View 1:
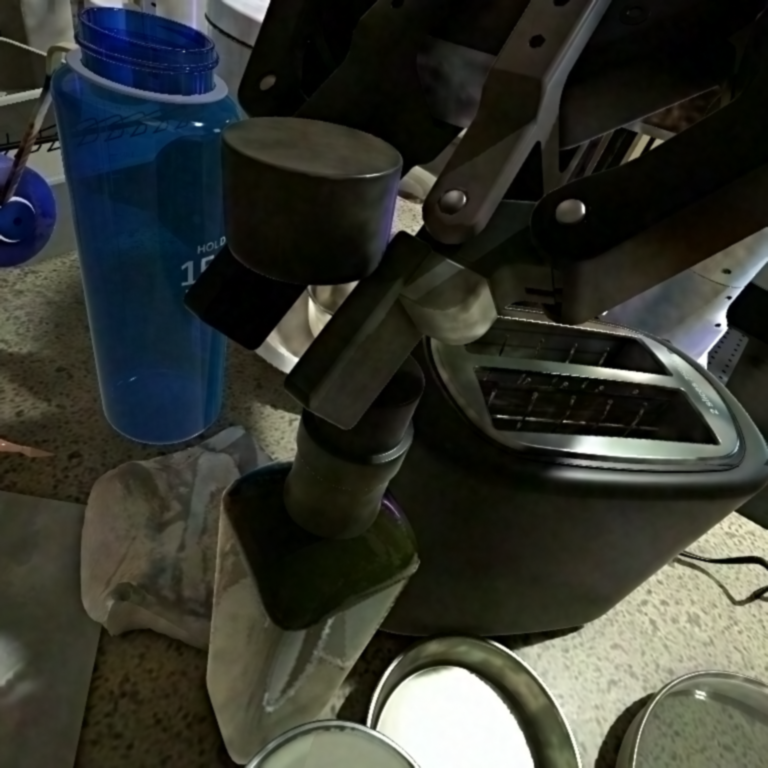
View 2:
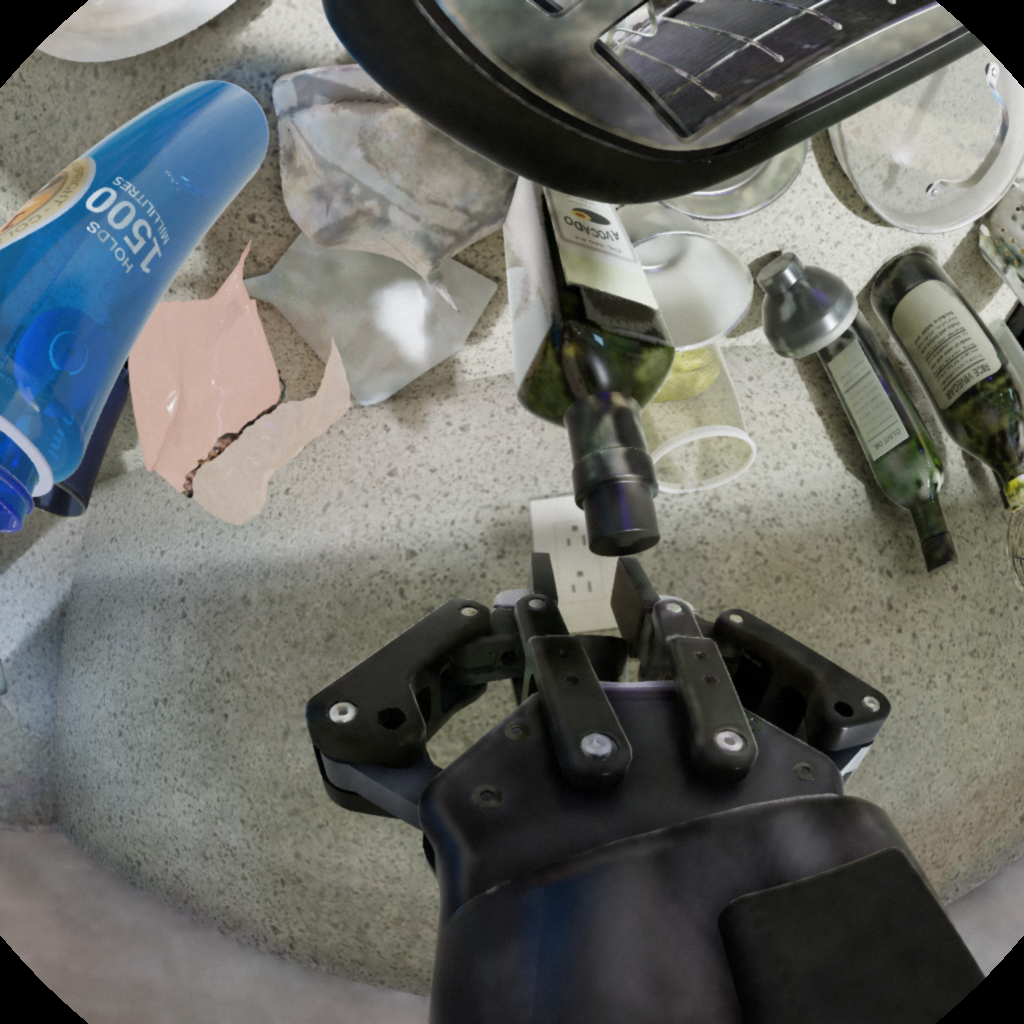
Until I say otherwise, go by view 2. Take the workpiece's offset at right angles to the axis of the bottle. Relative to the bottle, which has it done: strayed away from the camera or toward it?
away
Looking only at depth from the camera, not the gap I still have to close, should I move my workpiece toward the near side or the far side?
Toward the near side.
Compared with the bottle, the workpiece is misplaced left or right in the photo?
Left
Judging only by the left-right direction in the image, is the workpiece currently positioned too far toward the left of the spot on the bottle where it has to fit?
Yes
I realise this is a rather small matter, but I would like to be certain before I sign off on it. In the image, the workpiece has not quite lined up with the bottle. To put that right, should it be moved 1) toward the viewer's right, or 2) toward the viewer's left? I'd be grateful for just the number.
1
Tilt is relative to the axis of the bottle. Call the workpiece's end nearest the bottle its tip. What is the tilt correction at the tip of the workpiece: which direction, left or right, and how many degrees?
Left, 7°
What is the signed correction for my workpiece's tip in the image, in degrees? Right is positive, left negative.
-7°
